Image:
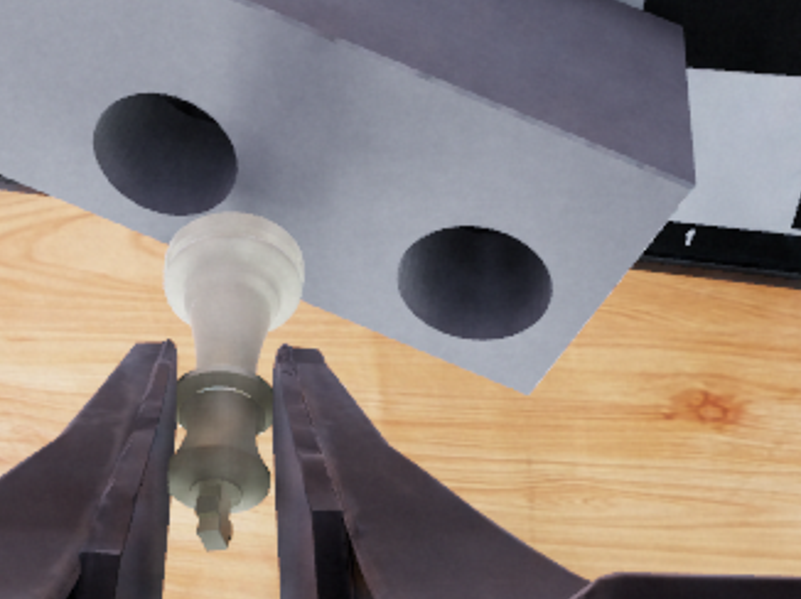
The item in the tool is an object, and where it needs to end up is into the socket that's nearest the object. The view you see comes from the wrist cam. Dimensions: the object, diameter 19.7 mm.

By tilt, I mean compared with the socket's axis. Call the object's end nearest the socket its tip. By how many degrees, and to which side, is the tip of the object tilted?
11° to the left
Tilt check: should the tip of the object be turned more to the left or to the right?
right
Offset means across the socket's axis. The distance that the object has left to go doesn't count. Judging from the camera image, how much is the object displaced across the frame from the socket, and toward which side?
16 mm toward the right
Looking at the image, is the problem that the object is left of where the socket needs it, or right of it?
It's right of it.
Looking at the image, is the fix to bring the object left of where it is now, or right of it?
The fix is to bring it left.
